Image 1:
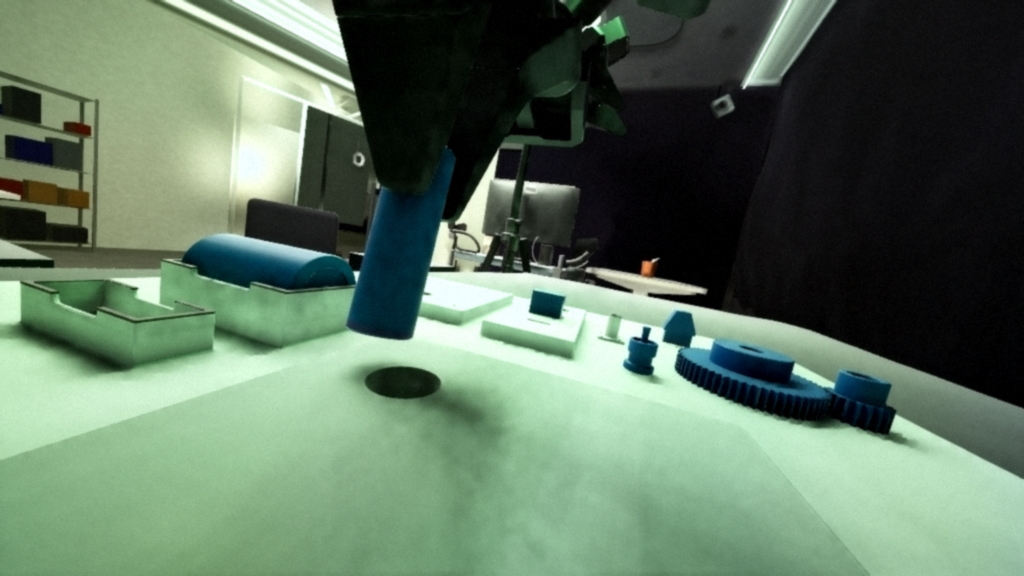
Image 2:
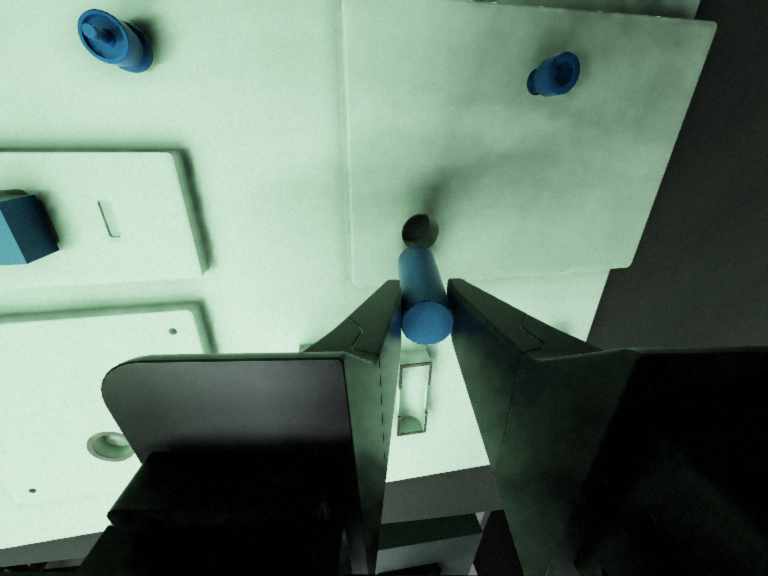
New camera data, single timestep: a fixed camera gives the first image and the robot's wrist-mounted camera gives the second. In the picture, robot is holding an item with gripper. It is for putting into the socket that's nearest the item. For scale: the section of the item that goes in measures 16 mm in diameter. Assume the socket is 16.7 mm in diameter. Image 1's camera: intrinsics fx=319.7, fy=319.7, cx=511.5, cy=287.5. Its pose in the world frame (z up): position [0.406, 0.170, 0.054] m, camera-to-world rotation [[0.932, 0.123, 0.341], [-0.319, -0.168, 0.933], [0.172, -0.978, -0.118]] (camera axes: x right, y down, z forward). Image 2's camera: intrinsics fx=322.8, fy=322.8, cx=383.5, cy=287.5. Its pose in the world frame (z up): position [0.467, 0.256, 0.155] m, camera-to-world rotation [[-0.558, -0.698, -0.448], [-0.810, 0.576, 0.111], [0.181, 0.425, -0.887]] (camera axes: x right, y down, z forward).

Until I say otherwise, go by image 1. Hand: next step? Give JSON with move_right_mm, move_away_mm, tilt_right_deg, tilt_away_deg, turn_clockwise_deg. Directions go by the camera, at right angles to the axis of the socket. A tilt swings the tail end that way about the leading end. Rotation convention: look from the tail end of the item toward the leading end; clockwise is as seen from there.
{"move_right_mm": 7.0, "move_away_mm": -9.2, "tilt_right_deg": -6, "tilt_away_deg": -10, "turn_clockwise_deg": 0}
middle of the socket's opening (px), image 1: [404, 380]
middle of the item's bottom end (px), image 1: [380, 333]
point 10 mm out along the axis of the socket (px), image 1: [410, 339]
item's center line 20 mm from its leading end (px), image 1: [399, 256]
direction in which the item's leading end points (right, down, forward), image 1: [-0.22, 0.97, -0.08]
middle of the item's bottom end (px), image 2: [416, 262]
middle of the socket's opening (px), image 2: [420, 232]
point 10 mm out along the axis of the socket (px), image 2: [427, 239]
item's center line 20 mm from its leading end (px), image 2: [419, 281]
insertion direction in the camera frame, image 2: [-0.18, -0.42, 0.89]
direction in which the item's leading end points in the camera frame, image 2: [0.02, -0.44, 0.90]
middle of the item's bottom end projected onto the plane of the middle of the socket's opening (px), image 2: [411, 256]
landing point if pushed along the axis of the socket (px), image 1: [376, 363]
